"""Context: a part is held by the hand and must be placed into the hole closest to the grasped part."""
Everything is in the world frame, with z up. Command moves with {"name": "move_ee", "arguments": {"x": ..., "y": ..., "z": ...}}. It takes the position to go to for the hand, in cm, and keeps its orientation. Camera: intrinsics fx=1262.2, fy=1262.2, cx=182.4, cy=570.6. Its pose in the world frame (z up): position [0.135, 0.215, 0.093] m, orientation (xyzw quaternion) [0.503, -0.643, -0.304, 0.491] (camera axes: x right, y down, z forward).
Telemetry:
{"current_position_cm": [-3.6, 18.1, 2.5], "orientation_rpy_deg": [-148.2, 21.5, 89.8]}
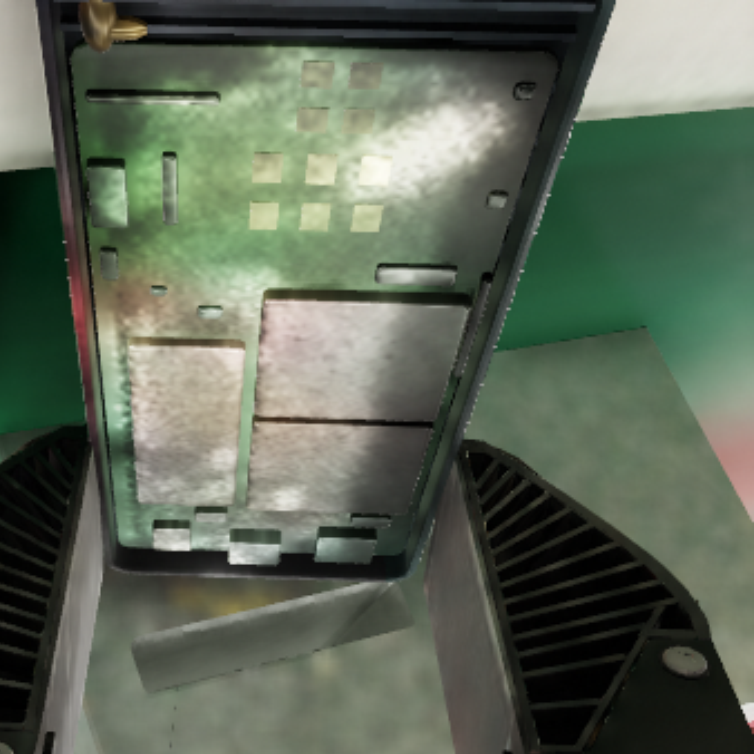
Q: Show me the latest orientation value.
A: [-148.2, 21.5, 89.8]
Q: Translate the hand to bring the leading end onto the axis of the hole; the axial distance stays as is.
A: {"name": "move_ee", "arguments": {"x": -3.7, "y": 17.8, "z": 3.5}}
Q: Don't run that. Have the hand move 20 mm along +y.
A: {"name": "move_ee", "arguments": {"x": -3.6, "y": 20.1, "z": 2.5}}
